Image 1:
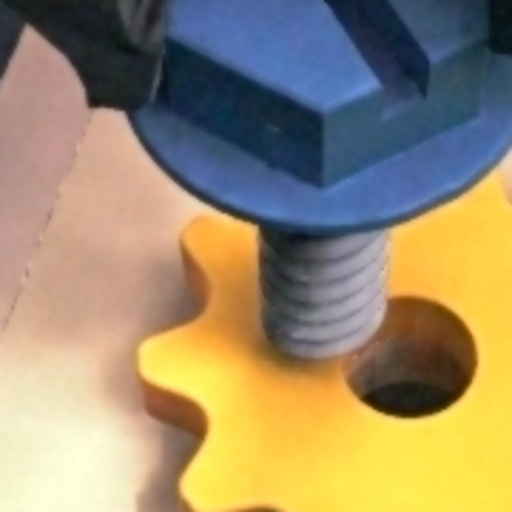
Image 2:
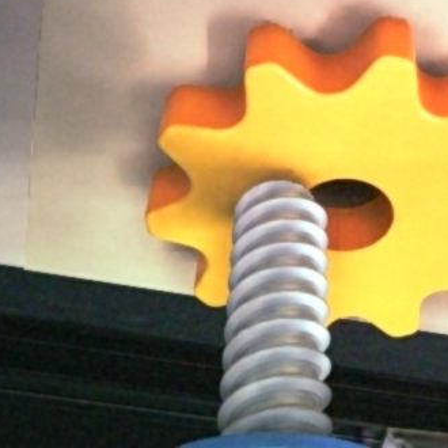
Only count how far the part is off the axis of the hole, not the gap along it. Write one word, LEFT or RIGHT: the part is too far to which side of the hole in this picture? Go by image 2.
LEFT

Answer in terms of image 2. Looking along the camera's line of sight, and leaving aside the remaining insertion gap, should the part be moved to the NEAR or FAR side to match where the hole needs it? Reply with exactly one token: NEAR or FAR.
FAR

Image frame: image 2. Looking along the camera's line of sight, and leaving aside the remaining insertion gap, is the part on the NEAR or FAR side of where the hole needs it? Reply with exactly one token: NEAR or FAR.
NEAR
